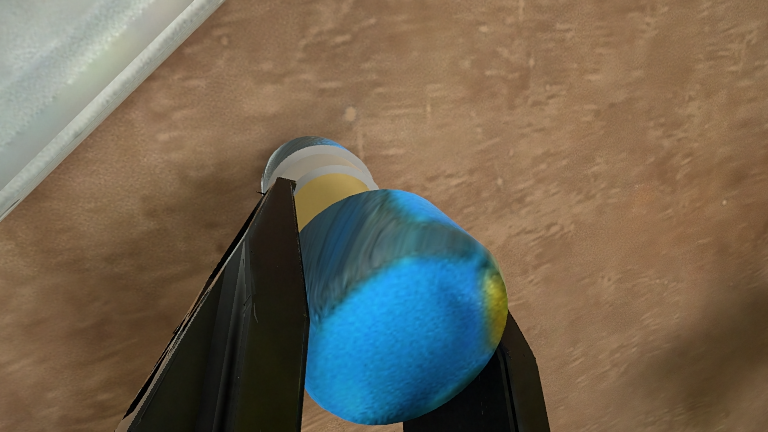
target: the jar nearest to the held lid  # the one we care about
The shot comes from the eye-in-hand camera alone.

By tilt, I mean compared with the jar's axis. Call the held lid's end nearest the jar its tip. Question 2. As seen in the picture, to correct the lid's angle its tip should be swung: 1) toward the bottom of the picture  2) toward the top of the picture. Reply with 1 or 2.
1
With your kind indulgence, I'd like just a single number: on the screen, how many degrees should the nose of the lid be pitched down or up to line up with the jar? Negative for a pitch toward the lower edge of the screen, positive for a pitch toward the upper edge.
-7°
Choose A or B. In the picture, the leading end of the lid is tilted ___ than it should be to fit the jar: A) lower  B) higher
B
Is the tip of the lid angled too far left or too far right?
Too far left
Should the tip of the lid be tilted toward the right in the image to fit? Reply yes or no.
yes
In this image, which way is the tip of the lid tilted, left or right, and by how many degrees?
Left, 4 degrees
